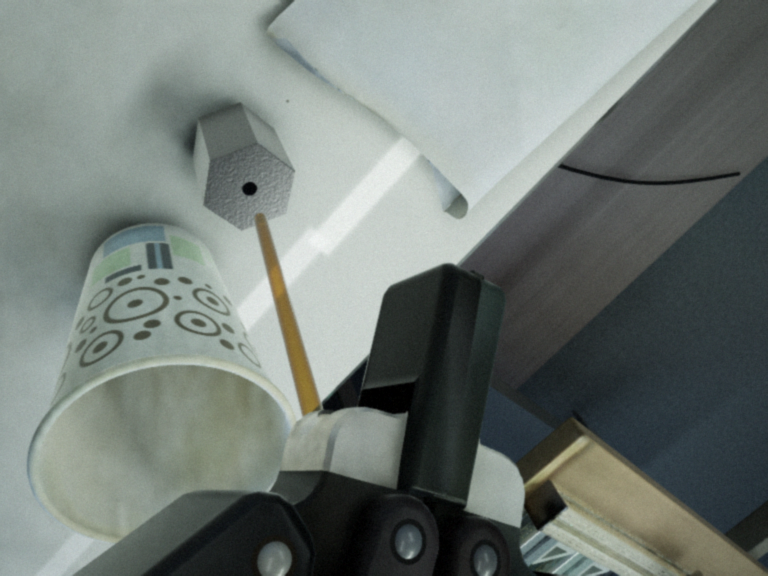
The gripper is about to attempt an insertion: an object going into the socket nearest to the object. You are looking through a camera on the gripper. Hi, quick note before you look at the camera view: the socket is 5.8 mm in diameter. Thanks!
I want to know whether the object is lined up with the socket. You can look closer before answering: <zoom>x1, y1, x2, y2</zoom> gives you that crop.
<zoom>220, 150, 340, 270</zoom>
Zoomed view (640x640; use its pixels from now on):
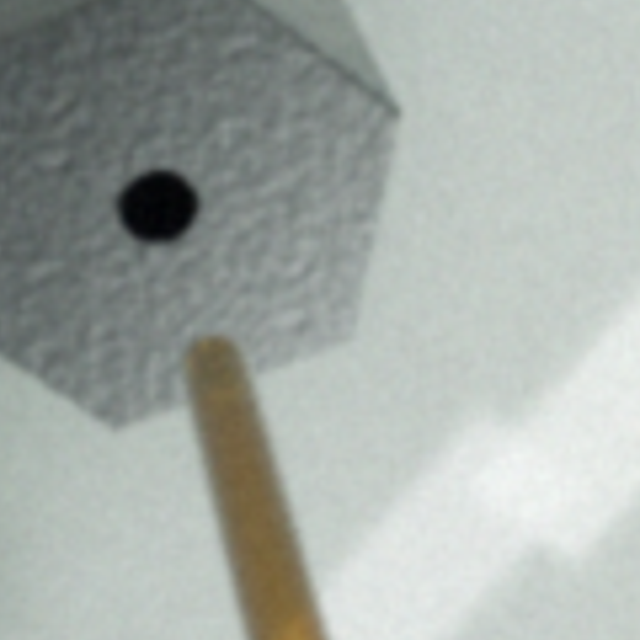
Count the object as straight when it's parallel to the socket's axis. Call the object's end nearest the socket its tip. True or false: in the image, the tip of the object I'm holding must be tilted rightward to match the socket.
False
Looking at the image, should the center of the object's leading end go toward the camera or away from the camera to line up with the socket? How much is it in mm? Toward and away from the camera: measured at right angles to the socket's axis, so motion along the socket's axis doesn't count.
Away, 2.7 mm
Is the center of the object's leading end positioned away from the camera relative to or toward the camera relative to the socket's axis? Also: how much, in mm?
Toward, 2.7 mm
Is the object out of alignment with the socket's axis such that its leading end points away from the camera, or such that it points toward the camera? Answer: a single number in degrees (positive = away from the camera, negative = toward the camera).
7
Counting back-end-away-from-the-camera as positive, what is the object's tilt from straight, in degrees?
-7 degrees
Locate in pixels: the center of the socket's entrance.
(158,207)
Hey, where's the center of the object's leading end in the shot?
(213,364)
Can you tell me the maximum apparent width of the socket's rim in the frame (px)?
81 px
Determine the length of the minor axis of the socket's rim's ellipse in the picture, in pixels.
72 px
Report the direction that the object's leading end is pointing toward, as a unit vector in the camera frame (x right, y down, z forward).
[-0.26, -0.46, 0.85]
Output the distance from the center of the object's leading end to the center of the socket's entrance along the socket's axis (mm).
29.1 mm
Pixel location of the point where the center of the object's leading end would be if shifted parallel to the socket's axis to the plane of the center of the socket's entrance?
(146,175)
